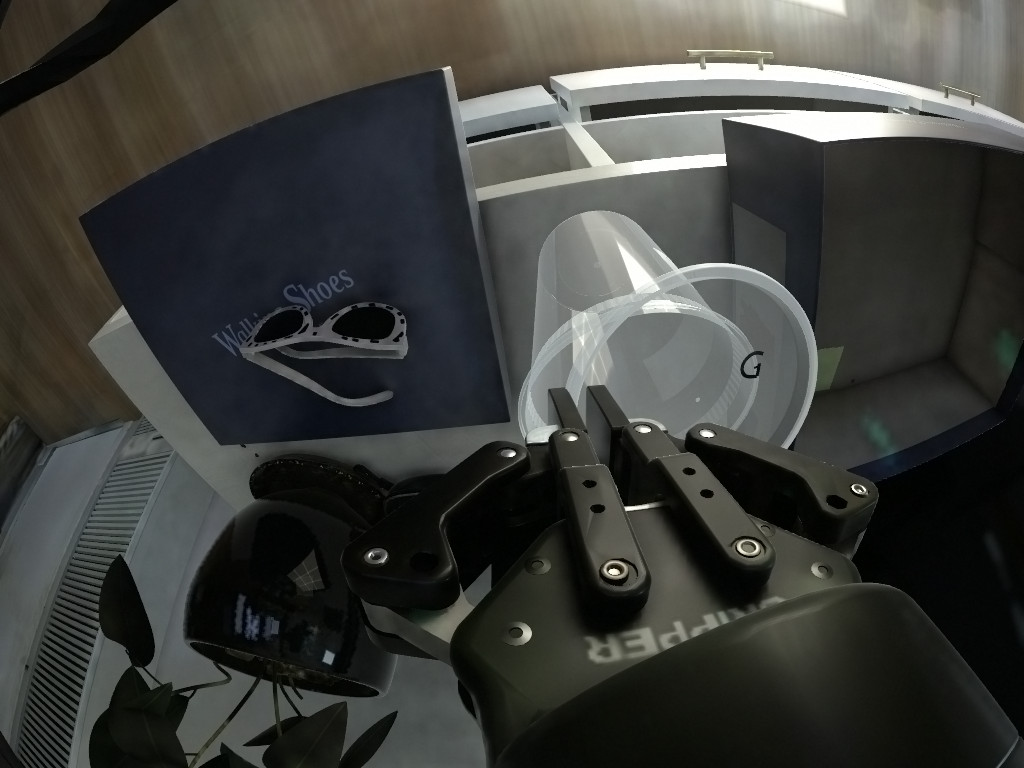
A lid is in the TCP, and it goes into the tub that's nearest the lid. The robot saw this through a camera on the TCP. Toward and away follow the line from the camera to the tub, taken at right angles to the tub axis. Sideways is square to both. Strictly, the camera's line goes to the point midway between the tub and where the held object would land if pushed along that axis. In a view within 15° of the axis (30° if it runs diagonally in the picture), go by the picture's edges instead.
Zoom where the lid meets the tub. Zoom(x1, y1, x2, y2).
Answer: zoom(390, 0, 940, 550)
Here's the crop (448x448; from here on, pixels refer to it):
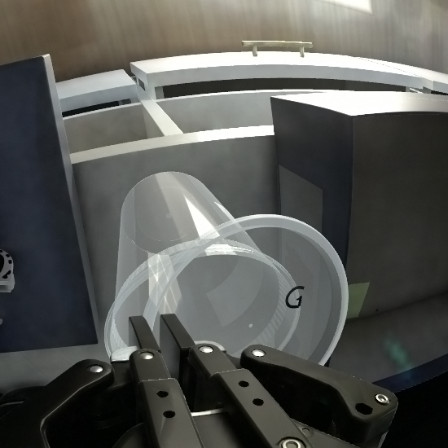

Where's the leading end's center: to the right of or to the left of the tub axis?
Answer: Right

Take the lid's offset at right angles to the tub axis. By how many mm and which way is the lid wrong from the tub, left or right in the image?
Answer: 24.5 mm right

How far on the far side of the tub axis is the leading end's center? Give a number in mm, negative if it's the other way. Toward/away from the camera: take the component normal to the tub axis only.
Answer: -13.8

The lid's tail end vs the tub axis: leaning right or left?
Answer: Right

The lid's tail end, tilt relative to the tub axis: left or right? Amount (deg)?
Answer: 9° right

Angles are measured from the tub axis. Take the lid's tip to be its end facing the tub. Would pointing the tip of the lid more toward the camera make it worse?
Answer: No

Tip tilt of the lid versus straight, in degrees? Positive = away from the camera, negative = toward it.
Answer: +13°
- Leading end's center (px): (250, 325)
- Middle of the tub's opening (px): (206, 334)
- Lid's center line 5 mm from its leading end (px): (254, 330)
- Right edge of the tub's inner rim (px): (294, 300)
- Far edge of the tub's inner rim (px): (226, 382)
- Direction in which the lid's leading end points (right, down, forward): [-0.05, -0.46, 0.89]
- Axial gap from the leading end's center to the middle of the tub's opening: 16.7 mm
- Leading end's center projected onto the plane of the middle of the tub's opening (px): (241, 303)
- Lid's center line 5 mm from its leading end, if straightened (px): (253, 332)
